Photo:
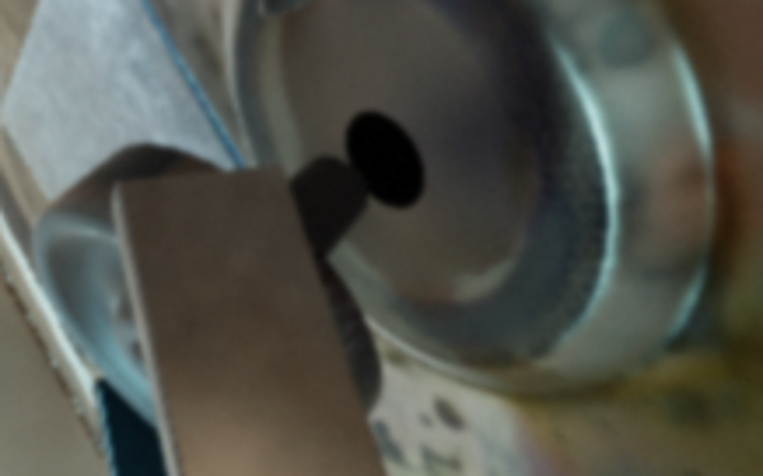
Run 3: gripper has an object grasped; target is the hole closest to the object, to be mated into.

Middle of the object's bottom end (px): (339, 184)
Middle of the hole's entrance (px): (383, 160)
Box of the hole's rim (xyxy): [345, 111, 424, 208]
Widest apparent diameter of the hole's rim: 107 px
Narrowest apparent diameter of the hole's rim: 67 px
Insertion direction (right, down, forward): [0.79, -0.48, 0.39]
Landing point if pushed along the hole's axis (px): (376, 162)
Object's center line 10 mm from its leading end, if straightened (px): (302, 207)

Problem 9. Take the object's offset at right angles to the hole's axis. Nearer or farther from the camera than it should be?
farther

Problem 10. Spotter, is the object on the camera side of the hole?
No

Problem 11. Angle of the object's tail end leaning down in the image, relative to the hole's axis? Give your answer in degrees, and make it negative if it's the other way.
+11

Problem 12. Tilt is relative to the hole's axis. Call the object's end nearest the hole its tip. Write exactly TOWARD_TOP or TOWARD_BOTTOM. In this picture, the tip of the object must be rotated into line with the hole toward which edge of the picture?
TOWARD_BOTTOM
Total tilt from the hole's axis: 12°
